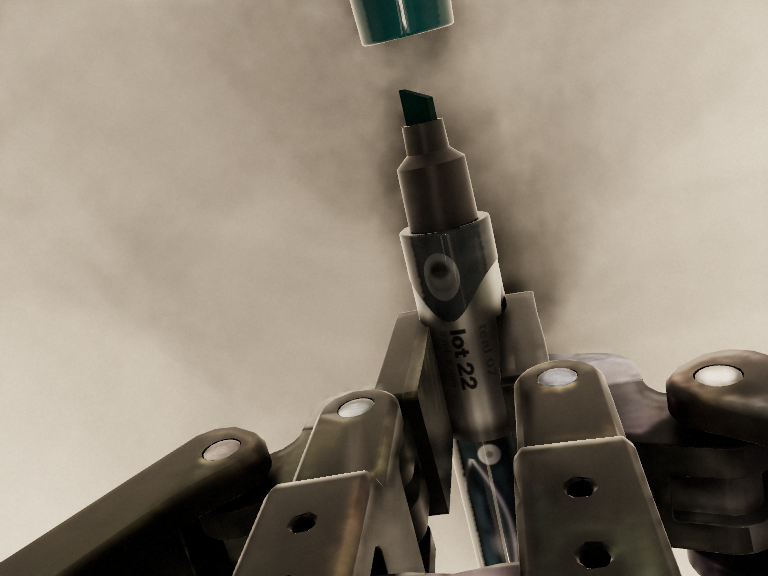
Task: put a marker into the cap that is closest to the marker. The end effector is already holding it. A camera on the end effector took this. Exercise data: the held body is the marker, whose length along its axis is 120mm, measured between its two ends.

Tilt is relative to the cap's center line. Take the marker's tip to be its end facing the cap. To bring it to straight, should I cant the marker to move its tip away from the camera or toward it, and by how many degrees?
Tip toward the camera, 6°
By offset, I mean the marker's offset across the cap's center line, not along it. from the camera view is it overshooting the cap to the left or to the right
to the left
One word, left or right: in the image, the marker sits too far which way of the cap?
left
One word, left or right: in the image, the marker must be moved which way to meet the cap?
right
